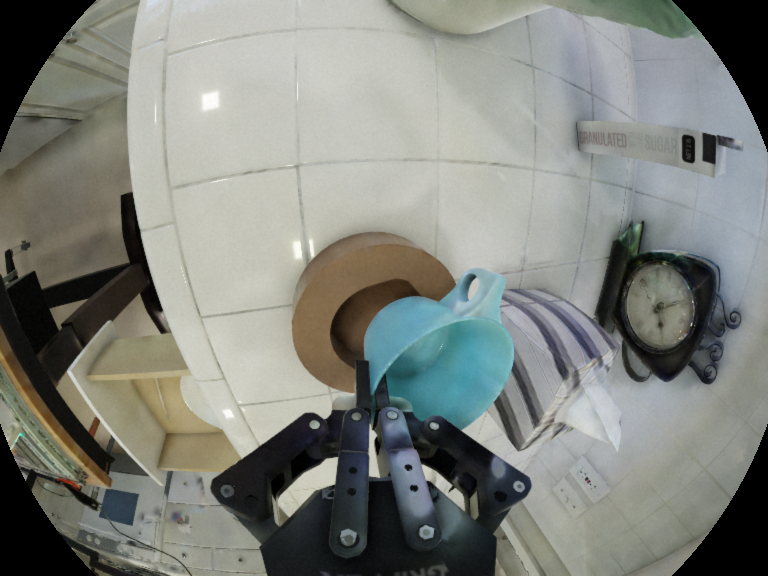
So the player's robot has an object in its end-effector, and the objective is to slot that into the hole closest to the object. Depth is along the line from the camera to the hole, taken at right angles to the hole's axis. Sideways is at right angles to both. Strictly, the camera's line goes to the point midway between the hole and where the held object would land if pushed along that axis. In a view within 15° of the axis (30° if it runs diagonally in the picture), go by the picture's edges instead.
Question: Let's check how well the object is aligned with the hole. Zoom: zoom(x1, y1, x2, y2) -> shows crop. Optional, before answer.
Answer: zoom(290, 250, 500, 460)
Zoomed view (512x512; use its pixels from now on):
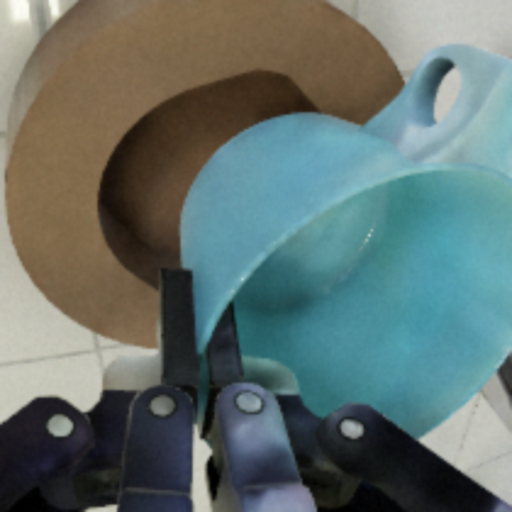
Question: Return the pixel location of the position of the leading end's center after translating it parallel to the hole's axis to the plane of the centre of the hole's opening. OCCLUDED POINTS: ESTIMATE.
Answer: [268, 187]
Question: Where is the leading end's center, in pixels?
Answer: [283, 210]
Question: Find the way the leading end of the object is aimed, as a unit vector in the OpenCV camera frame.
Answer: [-0.33, -0.36, 0.87]
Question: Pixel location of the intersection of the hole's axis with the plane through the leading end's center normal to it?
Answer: [237, 221]
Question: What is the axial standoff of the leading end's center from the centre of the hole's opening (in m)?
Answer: 0.0139
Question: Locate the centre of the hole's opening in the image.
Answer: [225, 197]
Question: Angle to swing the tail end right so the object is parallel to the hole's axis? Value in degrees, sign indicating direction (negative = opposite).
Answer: -4
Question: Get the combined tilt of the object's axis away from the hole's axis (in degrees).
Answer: 4
